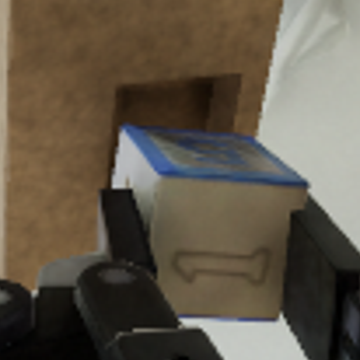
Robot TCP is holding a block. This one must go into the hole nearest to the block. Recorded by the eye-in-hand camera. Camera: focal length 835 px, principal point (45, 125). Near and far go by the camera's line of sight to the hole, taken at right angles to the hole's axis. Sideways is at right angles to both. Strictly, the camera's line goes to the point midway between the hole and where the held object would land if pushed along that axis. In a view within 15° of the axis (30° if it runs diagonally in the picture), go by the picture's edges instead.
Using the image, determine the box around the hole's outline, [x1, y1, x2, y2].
[104, 72, 243, 203]

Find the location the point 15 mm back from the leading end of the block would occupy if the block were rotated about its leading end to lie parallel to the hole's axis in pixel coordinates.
(206, 232)

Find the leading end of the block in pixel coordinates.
(175, 192)

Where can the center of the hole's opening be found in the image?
(172, 139)

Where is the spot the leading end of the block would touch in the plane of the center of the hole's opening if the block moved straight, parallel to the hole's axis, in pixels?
(152, 163)

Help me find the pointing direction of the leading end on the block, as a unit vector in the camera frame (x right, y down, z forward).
[-0.14, -0.29, 0.95]

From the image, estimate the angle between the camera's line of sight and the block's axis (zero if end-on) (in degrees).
27

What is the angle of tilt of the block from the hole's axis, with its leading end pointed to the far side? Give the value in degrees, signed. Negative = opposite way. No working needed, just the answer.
16

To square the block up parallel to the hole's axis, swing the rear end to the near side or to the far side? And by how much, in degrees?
16° to the far side

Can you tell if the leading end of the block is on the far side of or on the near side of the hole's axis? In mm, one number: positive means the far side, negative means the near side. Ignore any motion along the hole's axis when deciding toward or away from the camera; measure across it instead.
2

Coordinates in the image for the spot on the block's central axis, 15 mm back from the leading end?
(196, 219)

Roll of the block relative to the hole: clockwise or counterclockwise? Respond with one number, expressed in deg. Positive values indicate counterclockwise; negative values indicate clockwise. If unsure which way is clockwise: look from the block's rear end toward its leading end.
-8

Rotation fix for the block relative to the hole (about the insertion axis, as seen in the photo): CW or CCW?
CCW
